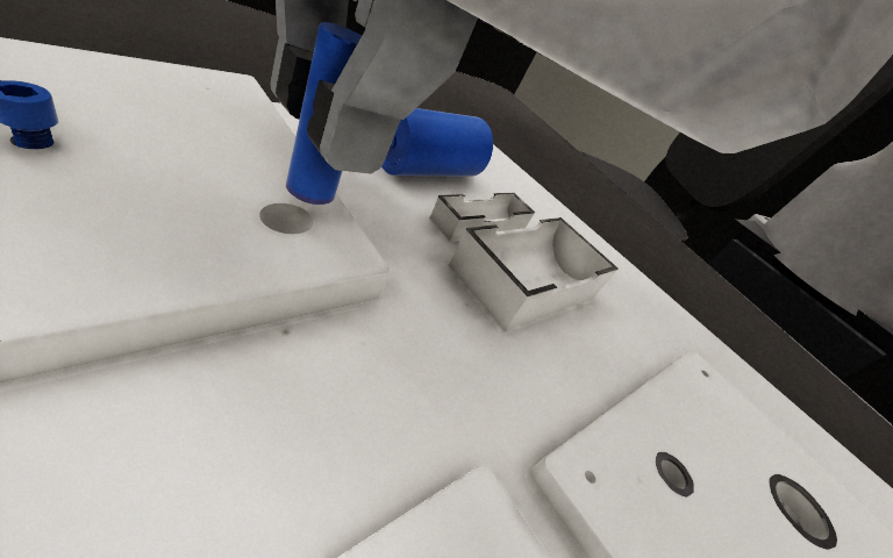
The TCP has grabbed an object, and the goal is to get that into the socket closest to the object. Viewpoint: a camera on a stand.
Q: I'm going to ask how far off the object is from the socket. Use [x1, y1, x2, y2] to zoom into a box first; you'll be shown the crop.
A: [80, 20, 410, 350]
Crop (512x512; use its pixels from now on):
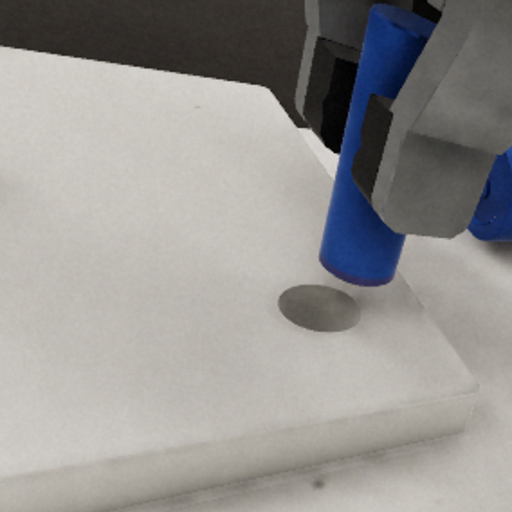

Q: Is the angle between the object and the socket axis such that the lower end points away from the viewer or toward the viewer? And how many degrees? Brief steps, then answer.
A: Lower end at [357, 266]
30 mm back along its center line: [389, 134]
If it were straight, that would be at [379, 133]
The difference has a component of 1.8 px away from the viewer
At about 2.01 px/mm, that's 1.8 / 2.01 = 0.9 mm
Its top leans asin(0.9 / 30) = 2° that way, so its lower end points toward the viewer
=> toward, 2°

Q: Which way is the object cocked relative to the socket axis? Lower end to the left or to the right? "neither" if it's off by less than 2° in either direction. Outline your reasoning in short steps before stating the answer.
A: Lower end at [357, 266]
30 mm back along its center line: [389, 134]
If it were straight, that would be at [379, 133]
The difference has a component of 9.6 px to the right
At about 5.62 px/mm, that's 9.6 / 5.62 = 1.7 mm
Its top leans asin(1.7 / 30) = 3° that way, so its lower end points to the left
=> left

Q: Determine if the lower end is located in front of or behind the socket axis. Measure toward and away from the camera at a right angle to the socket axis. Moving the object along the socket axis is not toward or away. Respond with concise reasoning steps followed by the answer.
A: Lower end at [357, 266], socket at [321, 307]
Gap along the axis ≈ 8.0 mm
Pushed straight in, it lands at [351, 296]
Its miss has a component of 16.3 px away from the viewer
Scale that way ≈ 2.61 px/mm
Offset = 16.3 / 2.61 = 6.2 mm
=> behind

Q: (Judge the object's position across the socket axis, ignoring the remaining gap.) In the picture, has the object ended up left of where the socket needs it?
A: No

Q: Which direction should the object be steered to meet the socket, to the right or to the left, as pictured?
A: It should be steered to the left.
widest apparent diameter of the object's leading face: 79 px
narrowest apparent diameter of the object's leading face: 37 px
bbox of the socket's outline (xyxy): [278, 284, 360, 331]
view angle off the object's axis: 60°
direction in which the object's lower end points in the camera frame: [-0.40, 0.72, 0.56]
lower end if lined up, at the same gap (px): [325, 276]
